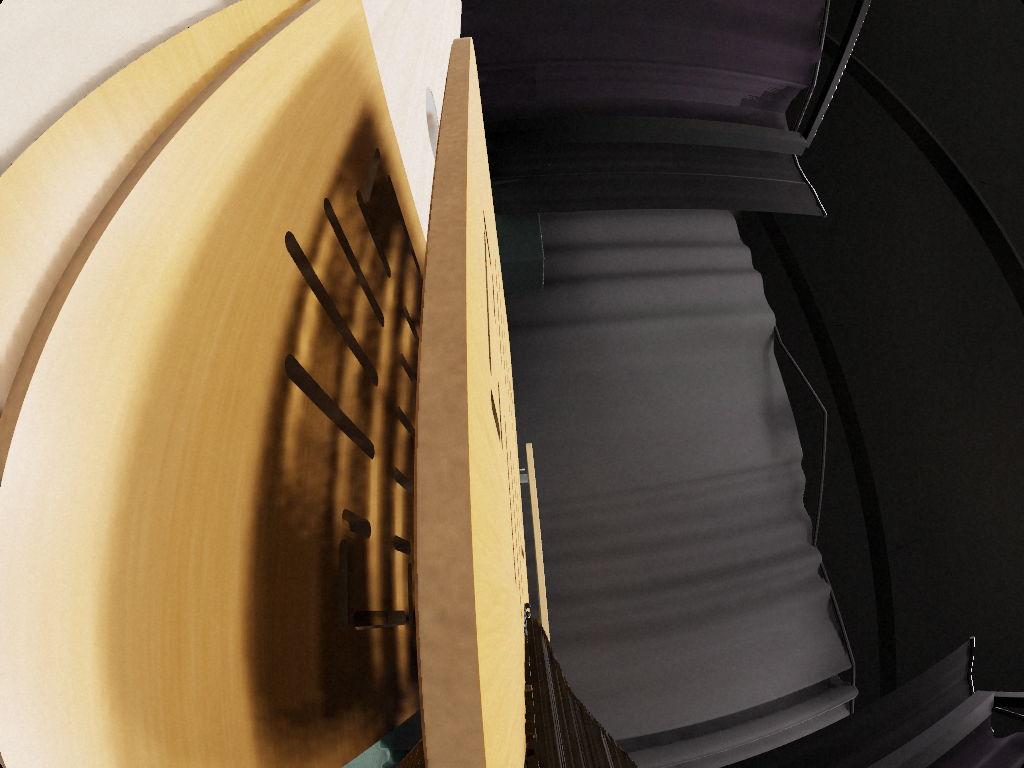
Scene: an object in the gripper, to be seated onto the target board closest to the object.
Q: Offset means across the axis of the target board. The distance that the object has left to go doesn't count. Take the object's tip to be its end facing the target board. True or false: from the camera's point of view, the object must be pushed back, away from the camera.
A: False
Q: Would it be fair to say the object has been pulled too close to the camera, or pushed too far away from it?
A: pushed
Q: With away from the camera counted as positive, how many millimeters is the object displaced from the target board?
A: 15.5 mm
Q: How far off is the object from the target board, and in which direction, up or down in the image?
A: 9.7 mm down
